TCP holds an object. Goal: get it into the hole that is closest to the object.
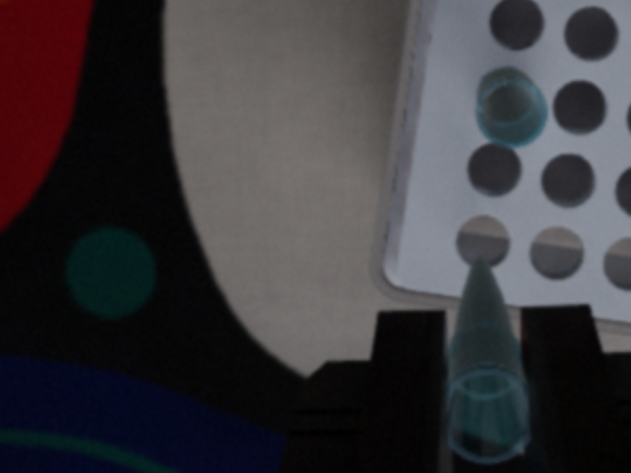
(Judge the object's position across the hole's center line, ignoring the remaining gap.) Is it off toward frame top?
No
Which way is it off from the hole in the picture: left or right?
Left
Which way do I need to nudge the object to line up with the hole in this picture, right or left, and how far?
Right, 1 mm
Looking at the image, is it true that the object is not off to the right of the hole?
Yes
